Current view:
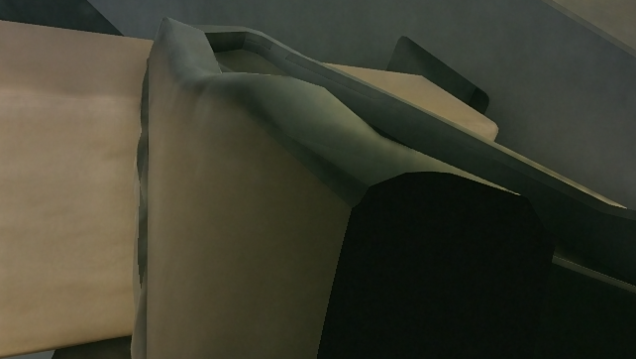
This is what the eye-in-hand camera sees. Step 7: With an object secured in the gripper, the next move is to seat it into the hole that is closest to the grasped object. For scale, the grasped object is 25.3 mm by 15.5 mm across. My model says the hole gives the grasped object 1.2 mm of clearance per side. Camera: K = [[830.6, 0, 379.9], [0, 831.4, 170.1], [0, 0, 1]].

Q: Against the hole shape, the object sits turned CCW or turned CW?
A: CCW
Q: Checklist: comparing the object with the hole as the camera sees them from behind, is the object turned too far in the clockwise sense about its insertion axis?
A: No
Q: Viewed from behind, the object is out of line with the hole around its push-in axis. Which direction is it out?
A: Counterclockwise
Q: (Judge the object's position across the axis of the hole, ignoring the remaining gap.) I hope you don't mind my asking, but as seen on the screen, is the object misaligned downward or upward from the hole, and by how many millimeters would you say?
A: Downward, 5 mm
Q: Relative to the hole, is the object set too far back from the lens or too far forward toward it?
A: Too far forward toward the lens, 5 mm.
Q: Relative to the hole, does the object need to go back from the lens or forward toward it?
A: Back from the lens, 5 mm.
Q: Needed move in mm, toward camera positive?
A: -5 mm
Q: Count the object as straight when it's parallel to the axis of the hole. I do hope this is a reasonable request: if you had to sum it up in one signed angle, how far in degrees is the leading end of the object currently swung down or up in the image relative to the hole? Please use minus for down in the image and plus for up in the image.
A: -7°
